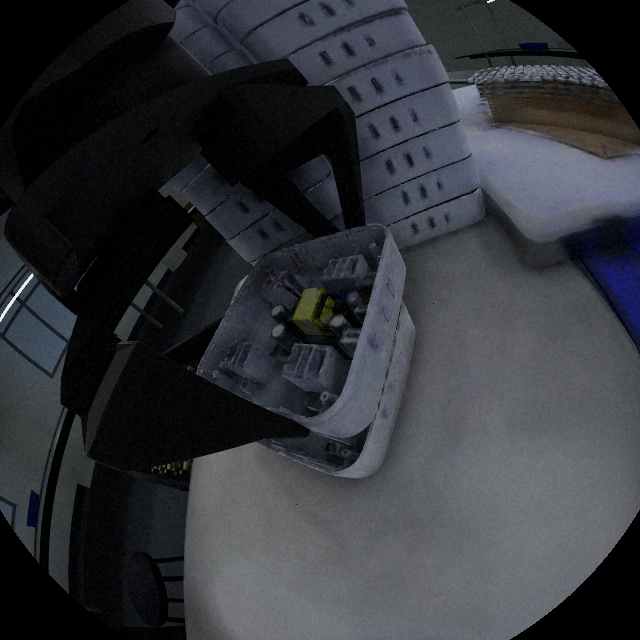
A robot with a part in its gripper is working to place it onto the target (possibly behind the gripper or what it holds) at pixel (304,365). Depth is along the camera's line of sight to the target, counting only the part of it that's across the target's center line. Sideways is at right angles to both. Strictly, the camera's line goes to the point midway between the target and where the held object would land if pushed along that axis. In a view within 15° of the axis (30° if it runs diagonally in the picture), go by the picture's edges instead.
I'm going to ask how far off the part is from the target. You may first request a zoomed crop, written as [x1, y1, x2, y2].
[110, 160, 470, 520]
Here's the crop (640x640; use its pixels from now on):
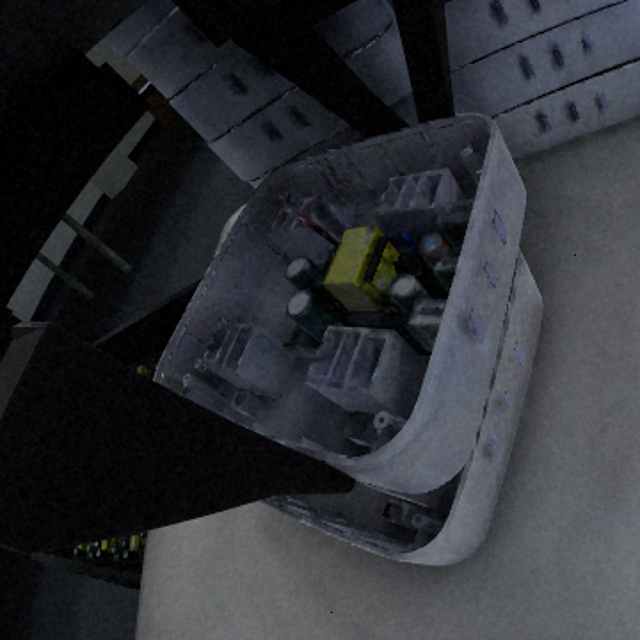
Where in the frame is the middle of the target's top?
(345, 365)
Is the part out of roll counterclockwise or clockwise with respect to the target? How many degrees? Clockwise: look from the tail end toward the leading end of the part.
Counterclockwise, 1.3°
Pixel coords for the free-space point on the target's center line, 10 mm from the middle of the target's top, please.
(325, 349)
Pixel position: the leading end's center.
(354, 308)
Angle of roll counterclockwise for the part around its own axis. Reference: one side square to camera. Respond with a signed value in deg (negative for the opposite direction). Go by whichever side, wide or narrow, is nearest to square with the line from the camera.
+32.0
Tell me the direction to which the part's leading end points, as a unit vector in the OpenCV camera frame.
[0.53, 0.56, 0.64]
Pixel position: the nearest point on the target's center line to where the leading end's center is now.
(327, 351)
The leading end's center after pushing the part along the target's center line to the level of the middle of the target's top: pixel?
(370, 324)
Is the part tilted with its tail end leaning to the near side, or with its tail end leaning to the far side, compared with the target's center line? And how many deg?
Near side, 0.2°
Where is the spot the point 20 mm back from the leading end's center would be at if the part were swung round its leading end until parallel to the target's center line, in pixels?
(312, 268)
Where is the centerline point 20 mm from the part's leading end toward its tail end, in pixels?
(311, 268)
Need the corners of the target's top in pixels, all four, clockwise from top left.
(301, 250), (530, 228), (434, 578), (196, 468)
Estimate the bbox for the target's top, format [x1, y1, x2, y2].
[196, 228, 530, 578]
